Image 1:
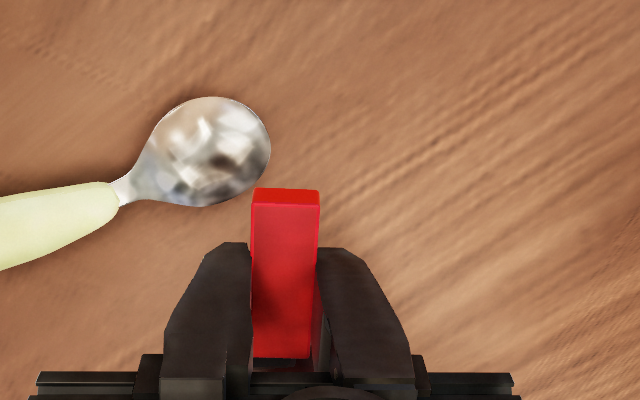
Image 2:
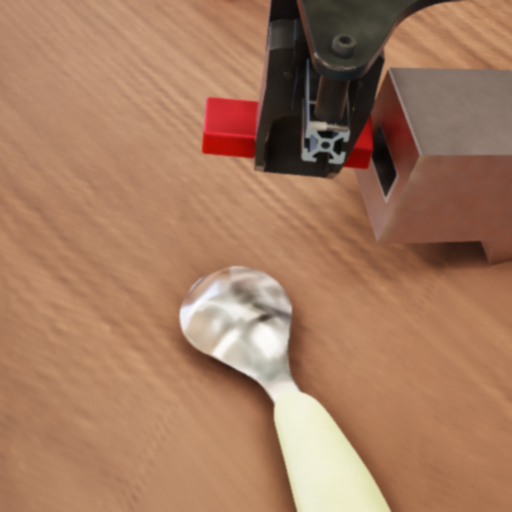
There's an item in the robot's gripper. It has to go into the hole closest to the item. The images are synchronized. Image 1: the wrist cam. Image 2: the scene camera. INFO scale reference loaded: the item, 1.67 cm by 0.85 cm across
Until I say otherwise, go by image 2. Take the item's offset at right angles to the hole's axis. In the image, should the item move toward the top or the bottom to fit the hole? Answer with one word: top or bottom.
bottom
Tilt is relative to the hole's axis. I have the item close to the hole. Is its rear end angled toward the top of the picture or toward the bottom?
Top
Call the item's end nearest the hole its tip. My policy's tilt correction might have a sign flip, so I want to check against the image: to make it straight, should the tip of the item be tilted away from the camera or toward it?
The tip should be tilted away from the camera.
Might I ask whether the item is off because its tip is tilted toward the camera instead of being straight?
Yes
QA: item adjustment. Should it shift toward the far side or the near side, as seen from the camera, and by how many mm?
Near side, 3 mm
